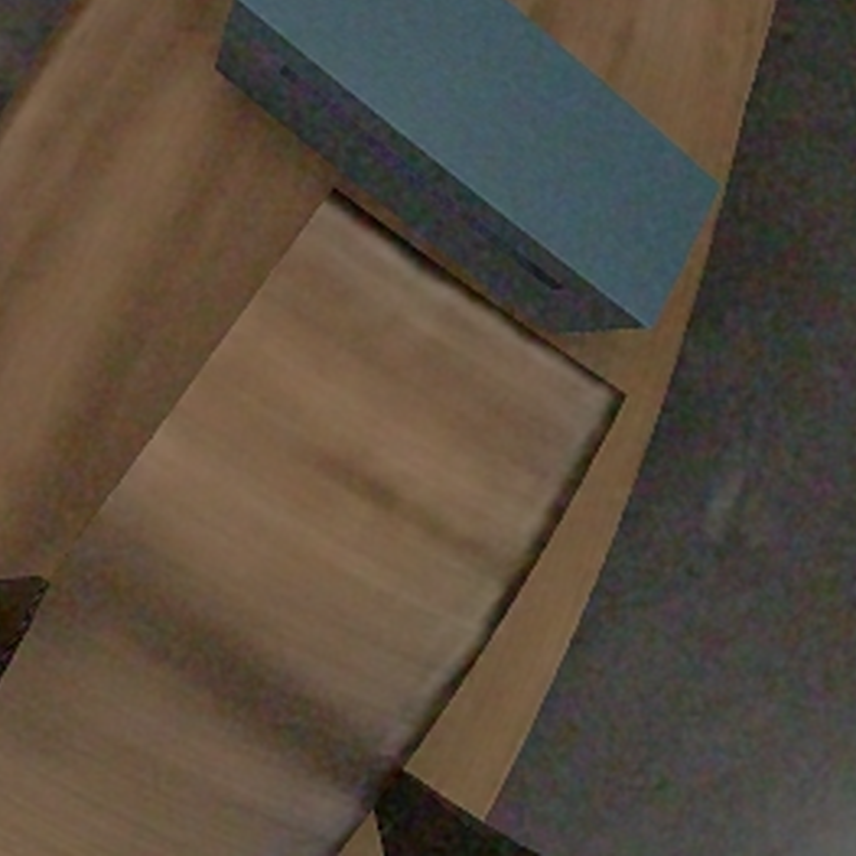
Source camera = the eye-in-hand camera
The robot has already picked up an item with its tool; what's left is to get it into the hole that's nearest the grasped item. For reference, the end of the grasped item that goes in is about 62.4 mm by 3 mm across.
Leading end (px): (485, 299)
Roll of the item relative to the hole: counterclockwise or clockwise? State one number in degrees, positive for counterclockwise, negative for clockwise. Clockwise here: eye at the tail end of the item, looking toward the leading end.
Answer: +3
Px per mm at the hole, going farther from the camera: 2.1
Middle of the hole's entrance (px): (423, 183)
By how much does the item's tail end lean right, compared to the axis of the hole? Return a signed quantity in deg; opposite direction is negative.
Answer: +1
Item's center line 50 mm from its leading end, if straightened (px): (313, 554)
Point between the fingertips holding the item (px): (213, 699)
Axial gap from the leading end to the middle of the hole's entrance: 13 mm
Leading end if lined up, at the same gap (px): (384, 240)
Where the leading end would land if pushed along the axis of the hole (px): (522, 239)
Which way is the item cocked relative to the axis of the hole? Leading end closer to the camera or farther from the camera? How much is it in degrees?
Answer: Farther, 1°
